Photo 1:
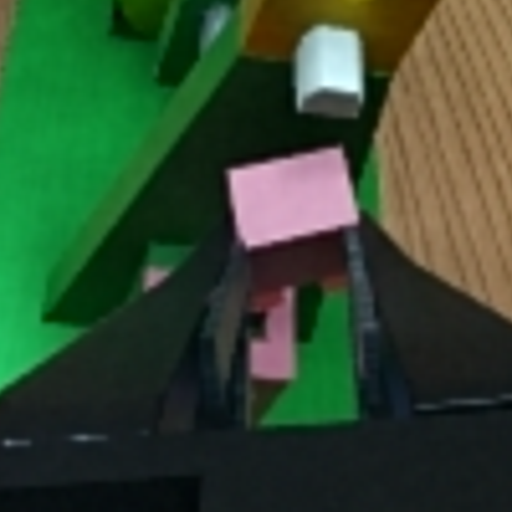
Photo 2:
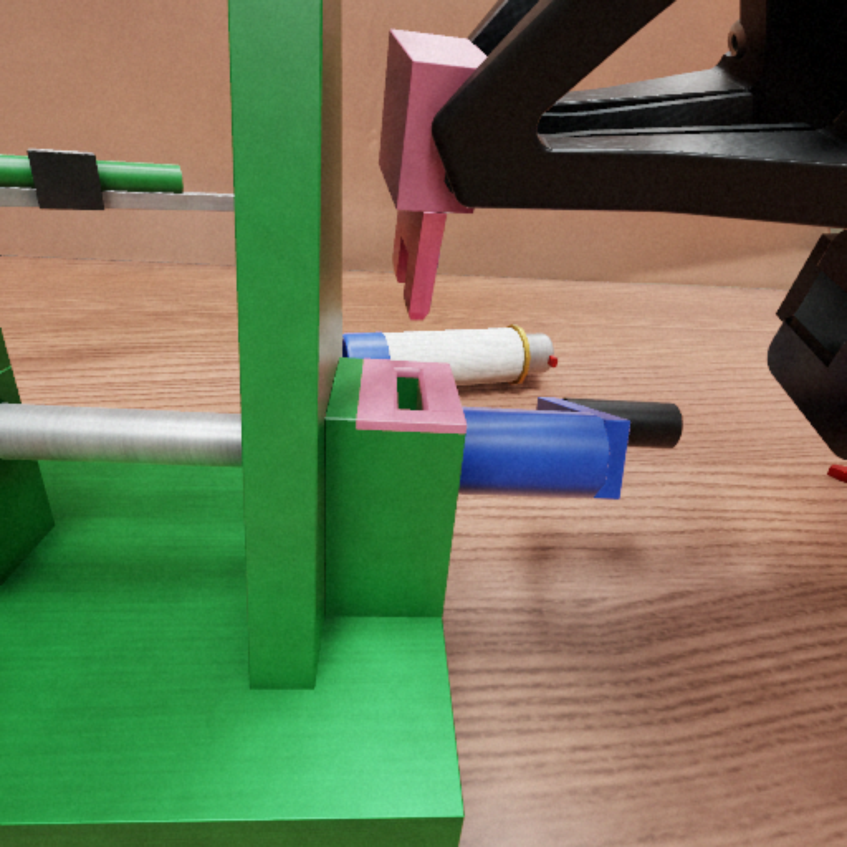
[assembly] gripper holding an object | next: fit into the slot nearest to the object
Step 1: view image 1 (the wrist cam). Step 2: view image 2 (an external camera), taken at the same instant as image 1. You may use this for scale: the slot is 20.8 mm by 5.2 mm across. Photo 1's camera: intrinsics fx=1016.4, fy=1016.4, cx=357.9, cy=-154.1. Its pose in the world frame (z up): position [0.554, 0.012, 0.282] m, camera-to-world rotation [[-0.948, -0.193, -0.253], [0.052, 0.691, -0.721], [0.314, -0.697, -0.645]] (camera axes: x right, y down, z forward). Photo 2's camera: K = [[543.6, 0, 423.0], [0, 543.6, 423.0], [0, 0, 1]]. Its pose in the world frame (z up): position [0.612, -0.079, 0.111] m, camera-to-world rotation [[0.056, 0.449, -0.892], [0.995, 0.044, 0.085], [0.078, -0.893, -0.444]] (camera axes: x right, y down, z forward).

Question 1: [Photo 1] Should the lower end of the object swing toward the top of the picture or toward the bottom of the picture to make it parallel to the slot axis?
Down
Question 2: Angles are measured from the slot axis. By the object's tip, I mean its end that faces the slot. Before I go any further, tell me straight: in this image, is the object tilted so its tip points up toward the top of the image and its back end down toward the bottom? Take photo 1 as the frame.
Yes
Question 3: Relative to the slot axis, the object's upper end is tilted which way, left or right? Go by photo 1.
Left
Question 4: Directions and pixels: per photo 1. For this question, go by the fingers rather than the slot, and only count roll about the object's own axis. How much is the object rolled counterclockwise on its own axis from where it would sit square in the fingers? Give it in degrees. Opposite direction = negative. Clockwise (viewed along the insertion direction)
+9
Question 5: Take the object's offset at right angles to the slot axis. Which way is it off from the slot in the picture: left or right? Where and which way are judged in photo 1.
Right
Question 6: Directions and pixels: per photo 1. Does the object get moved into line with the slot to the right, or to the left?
left
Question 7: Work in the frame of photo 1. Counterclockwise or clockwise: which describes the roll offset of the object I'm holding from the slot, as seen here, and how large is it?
Counterclockwise, 11°.
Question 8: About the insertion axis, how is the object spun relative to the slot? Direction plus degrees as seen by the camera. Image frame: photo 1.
CCW 11°
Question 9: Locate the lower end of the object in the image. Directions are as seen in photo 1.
(302, 292)
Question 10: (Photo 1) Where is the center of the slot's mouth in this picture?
(220, 322)
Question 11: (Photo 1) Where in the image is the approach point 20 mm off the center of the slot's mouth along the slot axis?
(243, 282)
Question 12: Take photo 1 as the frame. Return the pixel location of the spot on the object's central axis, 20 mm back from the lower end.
(298, 253)
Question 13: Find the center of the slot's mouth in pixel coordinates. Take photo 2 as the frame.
(409, 387)
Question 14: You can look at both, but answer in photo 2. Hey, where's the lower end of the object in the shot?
(408, 296)
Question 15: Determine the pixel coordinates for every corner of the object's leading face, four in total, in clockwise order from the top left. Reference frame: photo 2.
(392, 272), (408, 272), (426, 322), (408, 322)
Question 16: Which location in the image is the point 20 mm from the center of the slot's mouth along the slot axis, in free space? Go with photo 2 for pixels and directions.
(416, 289)
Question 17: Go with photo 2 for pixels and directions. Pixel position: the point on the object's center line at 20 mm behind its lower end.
(421, 204)
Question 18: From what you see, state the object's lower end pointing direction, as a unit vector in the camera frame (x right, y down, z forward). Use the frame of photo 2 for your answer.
[-0.14, 0.70, 0.70]
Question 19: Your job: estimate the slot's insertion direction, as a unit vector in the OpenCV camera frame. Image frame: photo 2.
[-0.08, 0.89, 0.44]
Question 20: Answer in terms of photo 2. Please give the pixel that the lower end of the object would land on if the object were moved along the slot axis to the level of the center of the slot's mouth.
(403, 364)
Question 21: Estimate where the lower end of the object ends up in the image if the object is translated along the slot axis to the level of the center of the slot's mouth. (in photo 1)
(282, 323)
